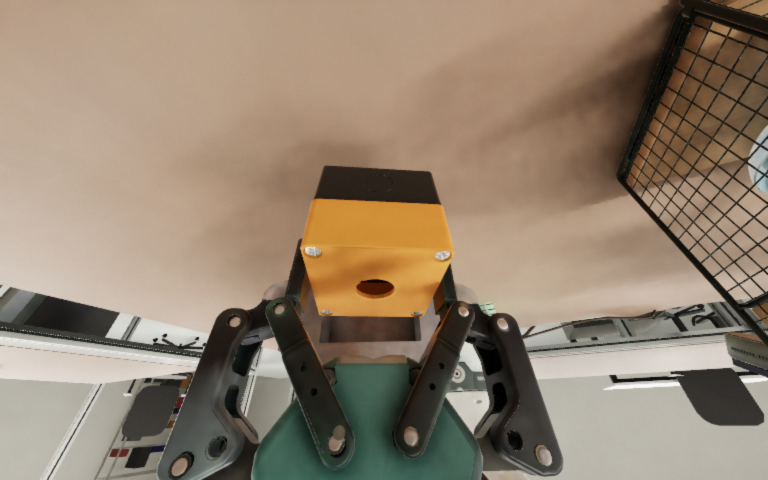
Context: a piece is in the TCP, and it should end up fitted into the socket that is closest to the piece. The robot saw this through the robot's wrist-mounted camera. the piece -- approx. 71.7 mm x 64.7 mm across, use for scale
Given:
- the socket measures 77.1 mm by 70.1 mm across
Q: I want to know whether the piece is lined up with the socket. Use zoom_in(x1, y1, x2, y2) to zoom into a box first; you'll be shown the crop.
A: zoom_in(230, 190, 480, 440)
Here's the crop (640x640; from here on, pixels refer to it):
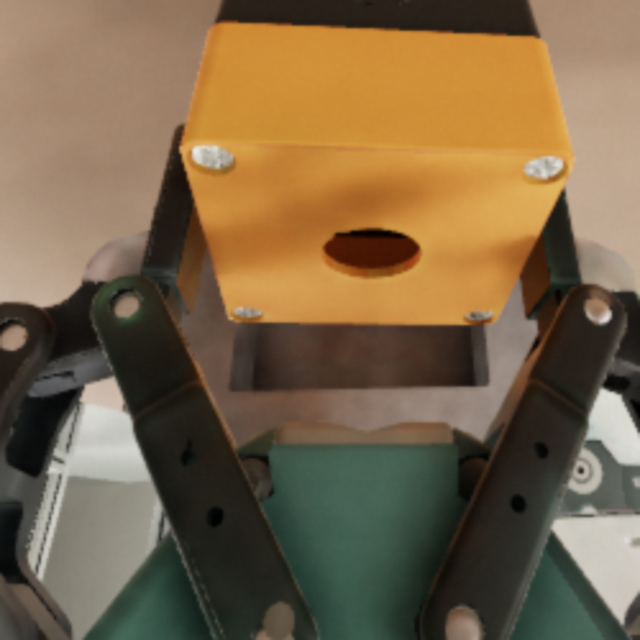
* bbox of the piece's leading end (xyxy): [231, 136, 492, 327]
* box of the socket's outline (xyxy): [227, 179, 491, 391]
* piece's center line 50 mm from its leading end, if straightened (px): (358, 125)
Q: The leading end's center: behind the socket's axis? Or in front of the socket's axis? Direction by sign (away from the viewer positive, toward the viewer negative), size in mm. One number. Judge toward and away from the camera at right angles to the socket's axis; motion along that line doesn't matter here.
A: 6.5
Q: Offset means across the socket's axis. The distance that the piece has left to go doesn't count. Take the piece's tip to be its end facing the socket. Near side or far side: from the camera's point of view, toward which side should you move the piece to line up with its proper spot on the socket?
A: Near side
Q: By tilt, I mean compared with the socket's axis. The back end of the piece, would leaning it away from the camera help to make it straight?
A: No
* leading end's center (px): (365, 222)
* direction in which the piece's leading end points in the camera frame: [-0.08, 0.65, 0.76]
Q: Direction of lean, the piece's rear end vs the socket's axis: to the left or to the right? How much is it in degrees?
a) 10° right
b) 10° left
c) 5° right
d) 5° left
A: c
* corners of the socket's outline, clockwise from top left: (253, 183), (469, 179), (491, 386), (227, 391)
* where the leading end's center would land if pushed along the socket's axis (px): (367, 255)
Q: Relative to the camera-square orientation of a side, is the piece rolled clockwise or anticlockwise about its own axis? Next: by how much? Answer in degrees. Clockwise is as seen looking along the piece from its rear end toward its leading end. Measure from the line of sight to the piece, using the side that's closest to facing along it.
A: anticlockwise, 4°
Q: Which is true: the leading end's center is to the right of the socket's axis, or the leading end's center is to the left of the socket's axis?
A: right
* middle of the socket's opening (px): (361, 274)
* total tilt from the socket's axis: 7°
